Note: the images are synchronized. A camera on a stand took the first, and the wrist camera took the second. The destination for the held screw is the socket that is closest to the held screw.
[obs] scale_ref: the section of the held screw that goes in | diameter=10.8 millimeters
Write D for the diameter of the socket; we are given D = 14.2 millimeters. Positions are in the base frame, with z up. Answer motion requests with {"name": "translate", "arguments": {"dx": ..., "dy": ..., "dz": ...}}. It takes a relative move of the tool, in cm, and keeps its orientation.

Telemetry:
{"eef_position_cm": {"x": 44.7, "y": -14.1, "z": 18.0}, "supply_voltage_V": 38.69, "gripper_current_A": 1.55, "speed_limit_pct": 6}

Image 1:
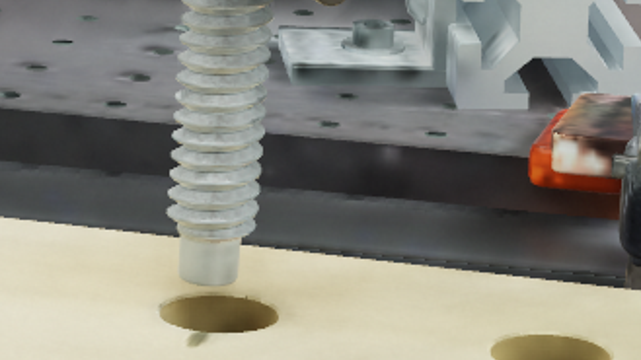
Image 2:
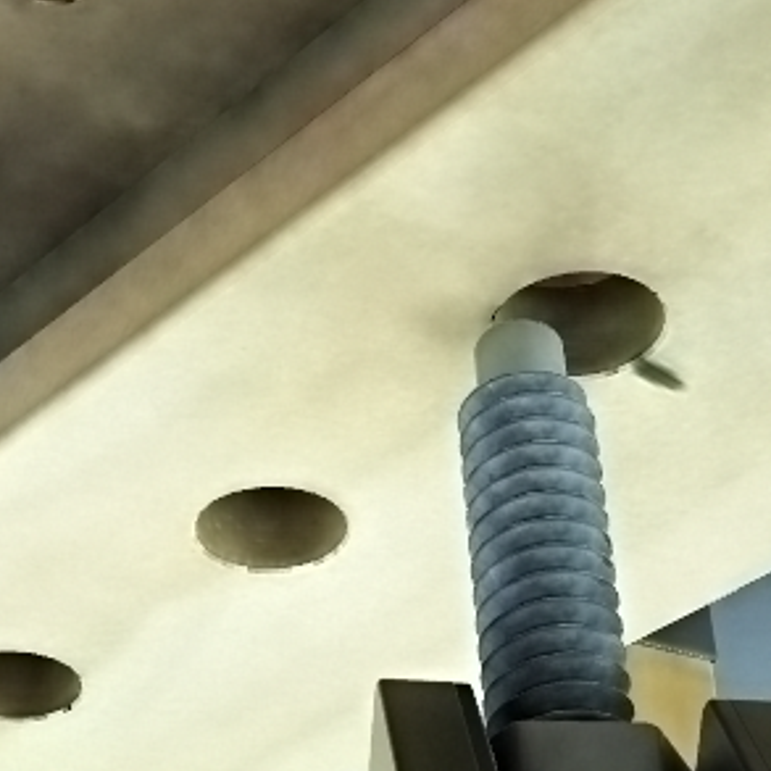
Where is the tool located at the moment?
{"x": 44.7, "y": -14.1, "z": 18.0}
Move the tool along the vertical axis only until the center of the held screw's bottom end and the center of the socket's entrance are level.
{"name": "translate", "arguments": {"dx": 0.0, "dy": 0.0, "dz": -0.2}}
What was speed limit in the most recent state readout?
6%
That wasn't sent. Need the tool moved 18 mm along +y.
{"name": "translate", "arguments": {"dx": 0.0, "dy": 1.8, "dz": 0.0}}
